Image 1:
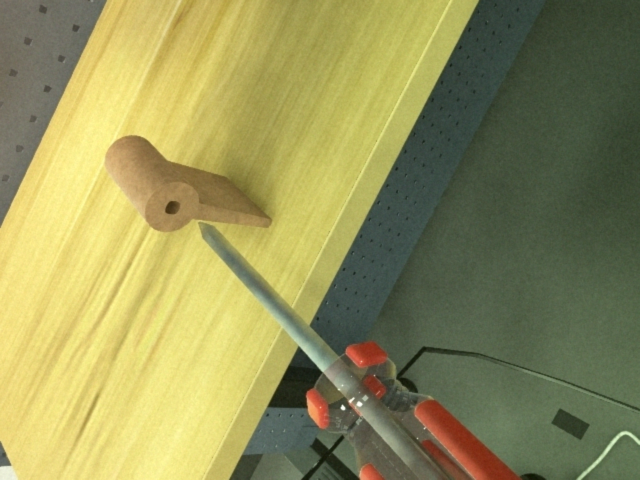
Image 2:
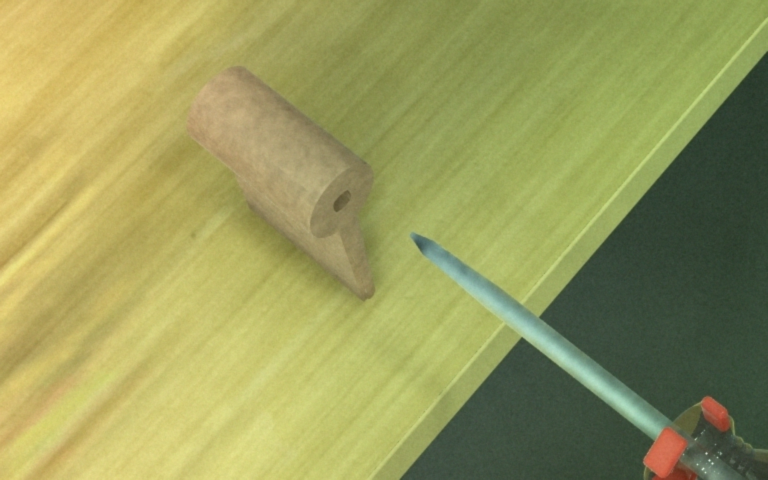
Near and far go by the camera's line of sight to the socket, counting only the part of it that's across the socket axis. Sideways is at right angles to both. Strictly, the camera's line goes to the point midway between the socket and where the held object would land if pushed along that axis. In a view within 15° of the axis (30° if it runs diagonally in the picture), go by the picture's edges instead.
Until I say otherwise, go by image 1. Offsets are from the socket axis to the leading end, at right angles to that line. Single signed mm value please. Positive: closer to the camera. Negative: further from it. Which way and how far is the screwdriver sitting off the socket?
2.4

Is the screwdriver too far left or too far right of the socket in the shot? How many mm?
Right, 3.6 mm

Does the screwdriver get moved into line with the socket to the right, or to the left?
left
